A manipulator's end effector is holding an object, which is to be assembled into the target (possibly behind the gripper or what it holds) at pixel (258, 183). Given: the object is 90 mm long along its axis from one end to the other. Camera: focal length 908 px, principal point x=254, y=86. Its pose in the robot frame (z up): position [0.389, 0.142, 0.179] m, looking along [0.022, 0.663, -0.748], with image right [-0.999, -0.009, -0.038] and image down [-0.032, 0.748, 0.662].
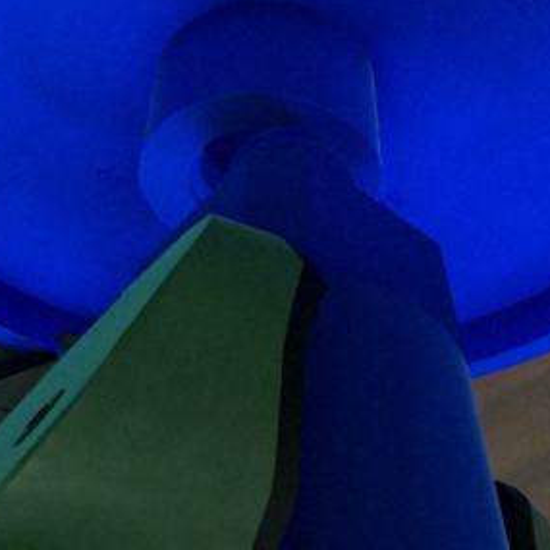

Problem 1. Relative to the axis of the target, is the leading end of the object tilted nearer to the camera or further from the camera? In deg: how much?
Further, 11°

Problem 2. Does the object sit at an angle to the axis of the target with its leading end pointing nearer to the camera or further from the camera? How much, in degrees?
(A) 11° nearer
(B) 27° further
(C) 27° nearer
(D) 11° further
D

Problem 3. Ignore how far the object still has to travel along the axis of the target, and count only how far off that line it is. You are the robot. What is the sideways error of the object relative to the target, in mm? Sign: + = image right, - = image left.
+5.4 mm

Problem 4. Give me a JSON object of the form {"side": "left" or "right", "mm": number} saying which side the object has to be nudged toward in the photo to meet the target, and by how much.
{"side": "left", "mm": 5.4}

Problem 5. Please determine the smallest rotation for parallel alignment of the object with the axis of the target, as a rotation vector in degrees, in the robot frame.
[-11, 1, 0]

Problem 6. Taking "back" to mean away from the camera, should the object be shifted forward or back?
back

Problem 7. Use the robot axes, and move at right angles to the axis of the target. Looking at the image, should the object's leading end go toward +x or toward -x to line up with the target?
+x

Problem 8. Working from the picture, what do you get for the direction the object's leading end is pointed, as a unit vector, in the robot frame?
[0.01, 0.19, -0.98]

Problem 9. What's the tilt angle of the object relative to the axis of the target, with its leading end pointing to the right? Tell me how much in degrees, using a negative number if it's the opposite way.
-1

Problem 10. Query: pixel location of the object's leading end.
x=290, y=165

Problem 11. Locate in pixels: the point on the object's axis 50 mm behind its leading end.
x=293, y=408

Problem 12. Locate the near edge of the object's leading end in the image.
x=292, y=120

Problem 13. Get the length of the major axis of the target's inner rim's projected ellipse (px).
143 px

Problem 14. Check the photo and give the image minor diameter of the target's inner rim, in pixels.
98 px

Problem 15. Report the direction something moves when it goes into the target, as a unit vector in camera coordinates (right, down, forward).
[0.04, -0.66, 0.75]

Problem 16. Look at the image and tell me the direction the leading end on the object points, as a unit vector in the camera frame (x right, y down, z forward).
[0.03, -0.51, 0.86]

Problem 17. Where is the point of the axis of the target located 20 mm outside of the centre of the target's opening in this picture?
x=254, y=274

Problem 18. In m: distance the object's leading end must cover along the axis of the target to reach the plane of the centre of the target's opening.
0.0052 m

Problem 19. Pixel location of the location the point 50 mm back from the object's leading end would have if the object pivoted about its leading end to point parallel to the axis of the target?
x=286, y=454
